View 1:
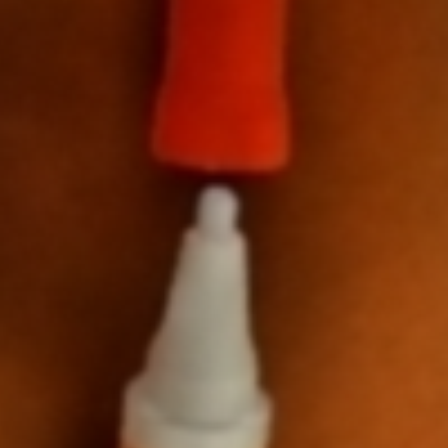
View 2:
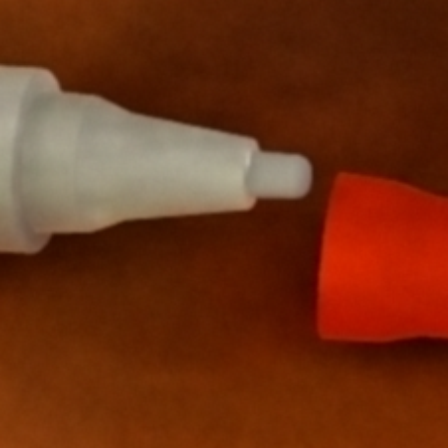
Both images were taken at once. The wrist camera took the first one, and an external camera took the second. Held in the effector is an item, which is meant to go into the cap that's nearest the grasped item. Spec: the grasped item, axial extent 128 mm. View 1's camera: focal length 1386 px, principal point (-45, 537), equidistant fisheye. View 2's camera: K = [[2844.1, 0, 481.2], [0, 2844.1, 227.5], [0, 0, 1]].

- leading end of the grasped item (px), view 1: (218, 190)
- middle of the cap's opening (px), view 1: (219, 155)
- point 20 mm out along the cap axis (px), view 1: (208, 328)
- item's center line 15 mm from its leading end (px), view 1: (206, 323)
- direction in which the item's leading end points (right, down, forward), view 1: [0.01, -0.84, -0.54]
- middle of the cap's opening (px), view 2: (330, 255)
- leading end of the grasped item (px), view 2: (309, 177)
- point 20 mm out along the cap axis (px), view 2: (107, 231)
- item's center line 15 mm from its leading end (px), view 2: (139, 167)
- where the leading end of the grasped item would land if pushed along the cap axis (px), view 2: (330, 179)
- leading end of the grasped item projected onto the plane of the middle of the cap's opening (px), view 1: (219, 174)

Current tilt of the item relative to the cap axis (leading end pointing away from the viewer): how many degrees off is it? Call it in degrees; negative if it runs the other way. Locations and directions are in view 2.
-4.6

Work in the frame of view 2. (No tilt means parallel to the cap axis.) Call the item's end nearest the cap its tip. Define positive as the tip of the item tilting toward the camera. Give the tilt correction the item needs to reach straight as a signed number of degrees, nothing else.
-4.6

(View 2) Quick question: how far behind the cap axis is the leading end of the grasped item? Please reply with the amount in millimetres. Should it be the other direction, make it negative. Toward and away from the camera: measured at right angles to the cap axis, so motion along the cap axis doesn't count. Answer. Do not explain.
-7.1

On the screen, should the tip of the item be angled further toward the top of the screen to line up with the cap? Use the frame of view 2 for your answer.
No

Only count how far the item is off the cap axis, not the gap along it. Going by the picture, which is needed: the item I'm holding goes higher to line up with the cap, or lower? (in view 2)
lower

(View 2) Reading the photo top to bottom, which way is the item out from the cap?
Toward the top

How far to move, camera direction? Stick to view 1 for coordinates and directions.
9.6 mm away from the camera.

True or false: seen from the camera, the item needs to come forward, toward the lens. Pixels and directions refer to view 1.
False
